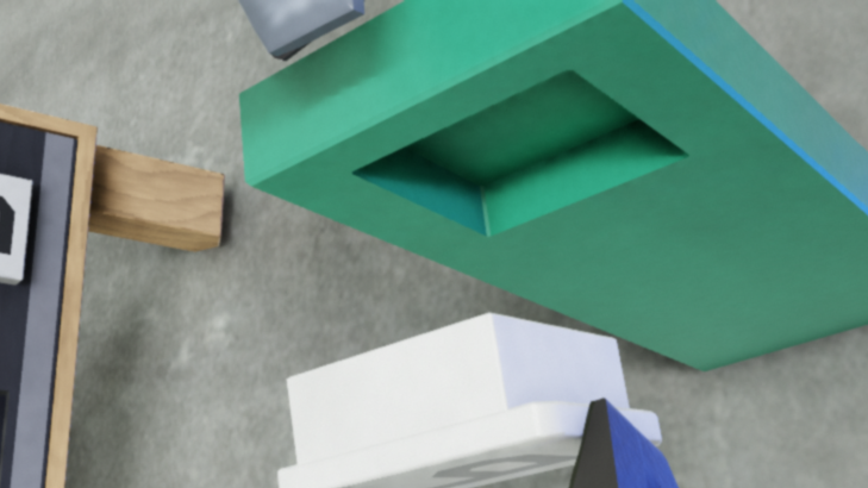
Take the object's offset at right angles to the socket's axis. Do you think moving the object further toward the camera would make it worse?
Yes

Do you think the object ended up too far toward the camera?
Yes

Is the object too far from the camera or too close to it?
Too close to the camera, by 7 mm.

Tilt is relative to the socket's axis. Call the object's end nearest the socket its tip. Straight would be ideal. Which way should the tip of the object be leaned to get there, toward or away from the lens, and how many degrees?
Away from the lens, 6°

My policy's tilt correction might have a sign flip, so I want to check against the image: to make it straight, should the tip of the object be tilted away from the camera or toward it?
The tip should be tilted away from the camera.

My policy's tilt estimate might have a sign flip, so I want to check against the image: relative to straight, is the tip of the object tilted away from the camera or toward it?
The tip is tilted toward the camera.

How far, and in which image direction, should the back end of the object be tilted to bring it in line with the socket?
2° to the left

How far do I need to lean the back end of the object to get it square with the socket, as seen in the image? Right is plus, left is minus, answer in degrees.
-2°

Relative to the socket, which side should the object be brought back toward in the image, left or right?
Right
